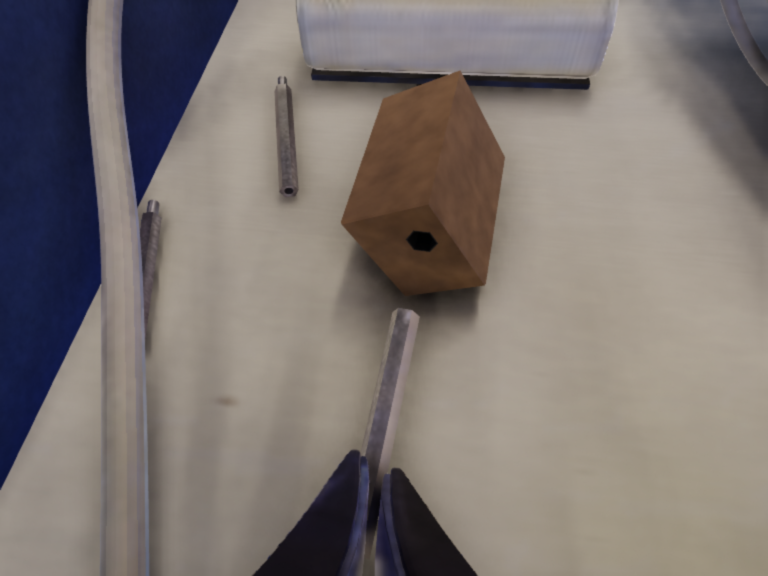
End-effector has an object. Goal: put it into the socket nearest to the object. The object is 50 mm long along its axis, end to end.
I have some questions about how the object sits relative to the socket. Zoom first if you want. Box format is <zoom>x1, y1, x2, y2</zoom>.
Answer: <zoom>210, 130, 570, 490</zoom>
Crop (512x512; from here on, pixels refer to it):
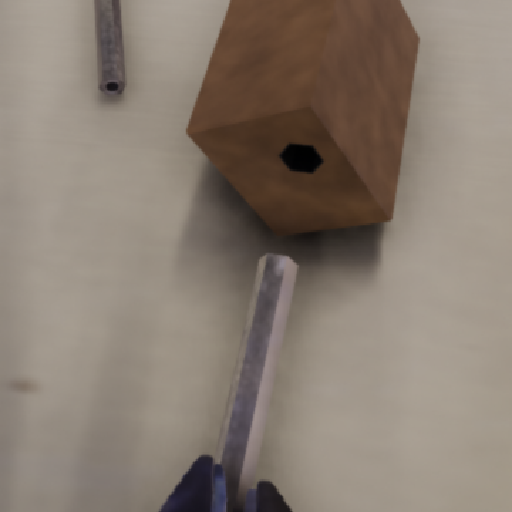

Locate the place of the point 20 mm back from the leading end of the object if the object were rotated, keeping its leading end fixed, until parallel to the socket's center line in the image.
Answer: (247, 396)

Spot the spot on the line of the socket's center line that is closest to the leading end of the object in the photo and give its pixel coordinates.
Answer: (277, 259)

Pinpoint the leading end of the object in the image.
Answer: (278, 262)

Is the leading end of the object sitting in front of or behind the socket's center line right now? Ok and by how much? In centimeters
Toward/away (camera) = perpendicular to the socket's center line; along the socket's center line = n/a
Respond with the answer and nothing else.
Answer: 0.05 cm behind

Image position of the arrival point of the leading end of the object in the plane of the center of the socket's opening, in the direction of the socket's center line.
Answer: (302, 161)

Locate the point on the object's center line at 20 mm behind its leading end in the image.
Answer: (248, 402)

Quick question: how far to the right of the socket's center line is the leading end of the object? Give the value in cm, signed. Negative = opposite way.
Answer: 0.03

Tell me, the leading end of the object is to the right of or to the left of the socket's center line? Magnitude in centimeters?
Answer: 0.03 cm right

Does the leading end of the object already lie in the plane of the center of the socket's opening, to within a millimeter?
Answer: no

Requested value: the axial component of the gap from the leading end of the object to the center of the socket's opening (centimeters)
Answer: 1.81

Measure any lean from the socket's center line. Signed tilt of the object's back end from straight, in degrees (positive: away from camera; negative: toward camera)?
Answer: +8°

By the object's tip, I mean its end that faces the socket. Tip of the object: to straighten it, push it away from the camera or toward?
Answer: Away

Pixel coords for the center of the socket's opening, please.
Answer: (301, 158)

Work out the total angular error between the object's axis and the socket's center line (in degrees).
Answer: 8

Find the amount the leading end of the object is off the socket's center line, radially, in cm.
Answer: 0.06
